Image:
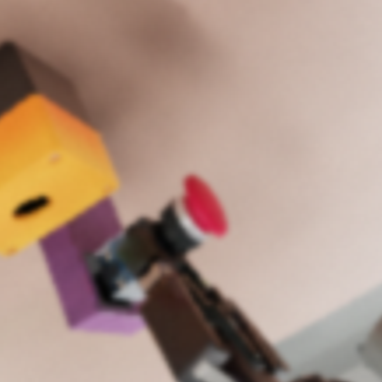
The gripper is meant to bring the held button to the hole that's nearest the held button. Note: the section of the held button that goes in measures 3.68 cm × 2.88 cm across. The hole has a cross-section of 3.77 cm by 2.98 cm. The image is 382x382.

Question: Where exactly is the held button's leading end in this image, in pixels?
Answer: (114, 280)
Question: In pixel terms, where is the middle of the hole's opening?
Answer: (108, 281)
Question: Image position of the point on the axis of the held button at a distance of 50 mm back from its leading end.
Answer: (175, 231)
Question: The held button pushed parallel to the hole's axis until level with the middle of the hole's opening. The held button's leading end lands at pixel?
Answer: (112, 281)
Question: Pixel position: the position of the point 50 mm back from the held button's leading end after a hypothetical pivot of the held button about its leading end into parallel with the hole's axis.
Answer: (179, 238)
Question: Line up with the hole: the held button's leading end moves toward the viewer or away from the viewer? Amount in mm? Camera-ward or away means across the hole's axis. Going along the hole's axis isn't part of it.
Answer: Can't tell exactly from this view: probably between 20 mm toward and 2 mm away. I'd look again from closer, or from another side.
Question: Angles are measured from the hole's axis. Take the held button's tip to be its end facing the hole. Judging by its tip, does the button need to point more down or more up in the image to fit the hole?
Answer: up
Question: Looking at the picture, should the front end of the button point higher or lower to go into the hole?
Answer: higher
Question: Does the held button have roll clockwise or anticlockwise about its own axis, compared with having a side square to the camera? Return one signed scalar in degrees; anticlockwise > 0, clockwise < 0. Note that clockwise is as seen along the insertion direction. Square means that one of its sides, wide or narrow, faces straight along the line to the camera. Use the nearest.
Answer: -21
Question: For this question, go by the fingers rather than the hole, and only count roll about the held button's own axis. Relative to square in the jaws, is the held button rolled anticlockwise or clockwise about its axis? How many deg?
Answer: anticlockwise, 2°
